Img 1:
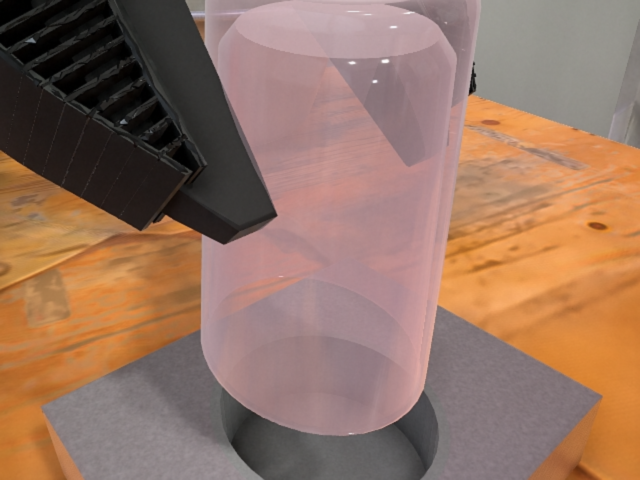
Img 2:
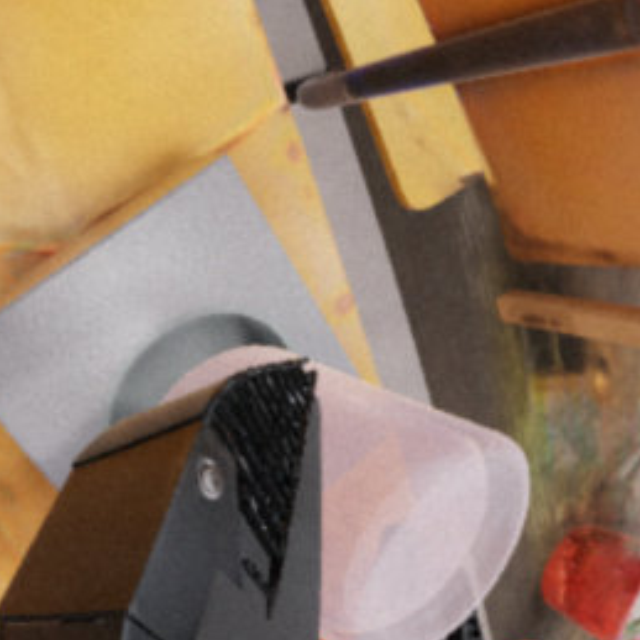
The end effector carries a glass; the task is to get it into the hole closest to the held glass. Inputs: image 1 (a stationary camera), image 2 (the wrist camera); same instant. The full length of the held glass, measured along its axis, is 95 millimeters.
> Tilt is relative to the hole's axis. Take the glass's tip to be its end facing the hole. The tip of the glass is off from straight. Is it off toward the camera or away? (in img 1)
away

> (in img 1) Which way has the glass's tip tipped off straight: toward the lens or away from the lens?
Away from the lens, by 3°.

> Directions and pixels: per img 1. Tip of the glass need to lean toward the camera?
Yes

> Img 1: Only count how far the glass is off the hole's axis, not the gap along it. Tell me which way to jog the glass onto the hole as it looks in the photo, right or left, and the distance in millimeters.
Right, 4.2 millimeters

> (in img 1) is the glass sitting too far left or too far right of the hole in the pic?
too far left

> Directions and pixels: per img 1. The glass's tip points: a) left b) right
a

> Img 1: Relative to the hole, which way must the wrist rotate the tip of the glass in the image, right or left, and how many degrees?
Right, 3 degrees

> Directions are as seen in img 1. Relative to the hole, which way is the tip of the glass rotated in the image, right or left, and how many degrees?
Left, 3 degrees
